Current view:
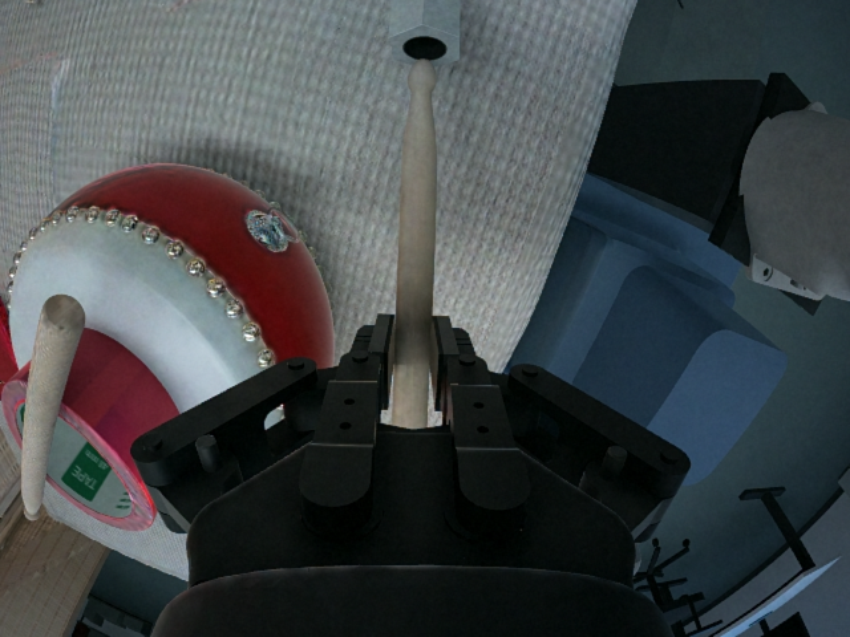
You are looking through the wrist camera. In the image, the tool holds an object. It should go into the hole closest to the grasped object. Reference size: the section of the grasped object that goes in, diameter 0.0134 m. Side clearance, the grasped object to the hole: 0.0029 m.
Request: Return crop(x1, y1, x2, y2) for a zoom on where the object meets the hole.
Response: crop(330, 20, 470, 160)
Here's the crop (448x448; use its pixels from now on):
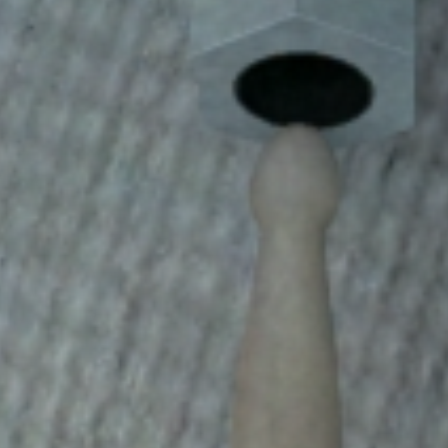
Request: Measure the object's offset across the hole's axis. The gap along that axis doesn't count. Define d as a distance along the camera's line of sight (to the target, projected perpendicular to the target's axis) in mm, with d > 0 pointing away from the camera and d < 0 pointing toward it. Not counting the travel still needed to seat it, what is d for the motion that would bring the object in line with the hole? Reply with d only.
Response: -3.3
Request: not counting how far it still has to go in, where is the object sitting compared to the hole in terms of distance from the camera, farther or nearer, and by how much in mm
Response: farther, 3.3 mm
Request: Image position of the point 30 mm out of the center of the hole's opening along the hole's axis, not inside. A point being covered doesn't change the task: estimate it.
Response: (293, 255)
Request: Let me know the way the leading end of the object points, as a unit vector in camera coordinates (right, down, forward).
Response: [0.03, -1.00, -0.05]
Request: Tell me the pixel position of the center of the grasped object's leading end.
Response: (299, 130)
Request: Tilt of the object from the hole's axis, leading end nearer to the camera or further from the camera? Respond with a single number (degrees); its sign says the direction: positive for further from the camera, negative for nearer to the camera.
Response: -1
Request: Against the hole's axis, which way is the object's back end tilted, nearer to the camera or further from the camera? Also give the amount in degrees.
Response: 1° further
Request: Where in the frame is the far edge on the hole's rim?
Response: (301, 128)
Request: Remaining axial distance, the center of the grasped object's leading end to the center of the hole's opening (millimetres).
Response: 5.2 mm
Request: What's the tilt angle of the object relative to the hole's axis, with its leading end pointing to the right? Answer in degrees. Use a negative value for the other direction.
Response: -1
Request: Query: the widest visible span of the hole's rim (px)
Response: 131
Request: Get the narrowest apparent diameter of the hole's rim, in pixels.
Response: 73
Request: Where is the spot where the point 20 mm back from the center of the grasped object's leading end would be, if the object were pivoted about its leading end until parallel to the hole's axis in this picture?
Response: (292, 238)
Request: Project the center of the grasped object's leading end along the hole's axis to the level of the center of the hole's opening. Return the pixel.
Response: (301, 104)
